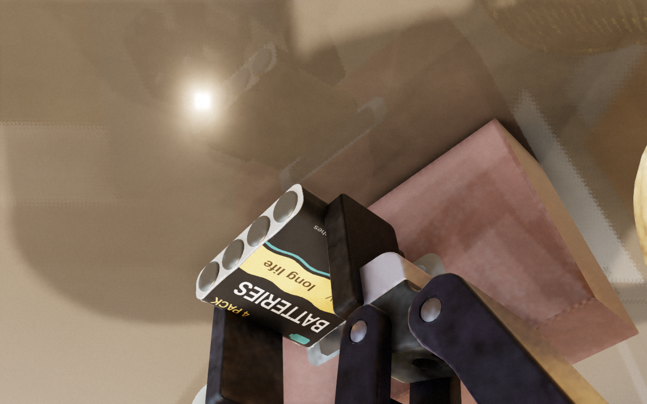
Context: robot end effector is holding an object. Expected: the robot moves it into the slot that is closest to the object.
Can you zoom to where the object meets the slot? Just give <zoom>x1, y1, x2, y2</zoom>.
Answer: <zoom>170, 94, 480, 404</zoom>
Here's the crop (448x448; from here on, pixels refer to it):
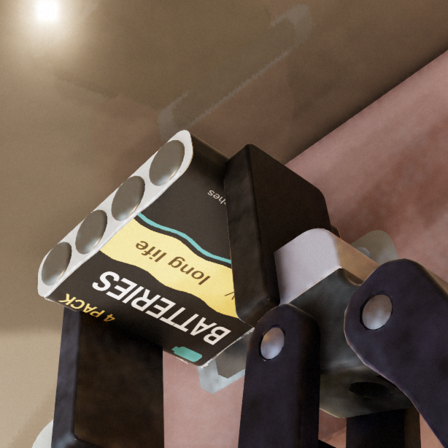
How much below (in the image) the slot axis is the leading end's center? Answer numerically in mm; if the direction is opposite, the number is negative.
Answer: 0
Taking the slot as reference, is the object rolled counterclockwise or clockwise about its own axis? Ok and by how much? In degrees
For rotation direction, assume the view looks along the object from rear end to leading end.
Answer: Counterclockwise, 4°
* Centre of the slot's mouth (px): (290, 314)
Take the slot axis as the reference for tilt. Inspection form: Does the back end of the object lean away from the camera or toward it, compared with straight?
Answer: The back end leans 7° away from the camera.
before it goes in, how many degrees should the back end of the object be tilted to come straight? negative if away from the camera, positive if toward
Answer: +7°
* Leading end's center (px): (265, 300)
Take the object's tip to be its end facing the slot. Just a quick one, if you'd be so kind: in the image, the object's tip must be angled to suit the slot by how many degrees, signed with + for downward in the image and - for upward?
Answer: -2°
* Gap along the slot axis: 9 mm
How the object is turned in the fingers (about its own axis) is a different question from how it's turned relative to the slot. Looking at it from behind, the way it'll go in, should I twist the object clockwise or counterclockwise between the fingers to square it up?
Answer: clockwise
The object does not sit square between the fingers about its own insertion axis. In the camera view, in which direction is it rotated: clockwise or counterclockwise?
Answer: Counterclockwise
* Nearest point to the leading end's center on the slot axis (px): (263, 301)
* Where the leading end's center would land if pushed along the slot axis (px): (292, 312)
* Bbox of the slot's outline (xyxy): [211, 240, 382, 383]
